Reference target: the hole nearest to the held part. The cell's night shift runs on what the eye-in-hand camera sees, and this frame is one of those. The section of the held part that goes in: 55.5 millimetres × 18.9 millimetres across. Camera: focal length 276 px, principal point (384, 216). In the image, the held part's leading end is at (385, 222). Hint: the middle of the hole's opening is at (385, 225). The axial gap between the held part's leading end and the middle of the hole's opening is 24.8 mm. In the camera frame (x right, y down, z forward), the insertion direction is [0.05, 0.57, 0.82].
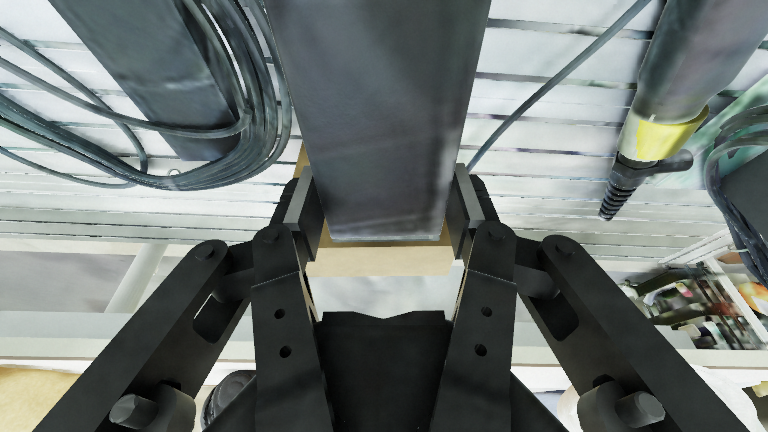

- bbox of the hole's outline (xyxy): [338, 210, 433, 240]
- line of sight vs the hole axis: 33 degrees
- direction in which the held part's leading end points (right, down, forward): [0.06, 0.65, 0.76]
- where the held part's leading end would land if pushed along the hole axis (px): (387, 246)
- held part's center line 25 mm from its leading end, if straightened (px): (382, 191)
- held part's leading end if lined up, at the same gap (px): (383, 200)
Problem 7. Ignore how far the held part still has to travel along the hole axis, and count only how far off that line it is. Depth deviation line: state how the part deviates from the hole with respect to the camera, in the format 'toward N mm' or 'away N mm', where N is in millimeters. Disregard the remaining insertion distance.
toward 15 mm
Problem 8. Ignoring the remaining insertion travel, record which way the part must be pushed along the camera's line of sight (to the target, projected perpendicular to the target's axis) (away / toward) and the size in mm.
Away, 15 mm
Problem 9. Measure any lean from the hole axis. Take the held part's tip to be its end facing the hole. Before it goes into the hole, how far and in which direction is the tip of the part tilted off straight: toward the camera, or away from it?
6° toward the camera
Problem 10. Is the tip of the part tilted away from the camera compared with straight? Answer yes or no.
no
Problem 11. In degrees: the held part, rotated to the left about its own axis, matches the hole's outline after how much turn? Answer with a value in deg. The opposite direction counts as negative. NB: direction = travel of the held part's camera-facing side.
1
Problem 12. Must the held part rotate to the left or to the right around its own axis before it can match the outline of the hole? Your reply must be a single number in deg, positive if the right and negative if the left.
-1
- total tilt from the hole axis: 6 degrees
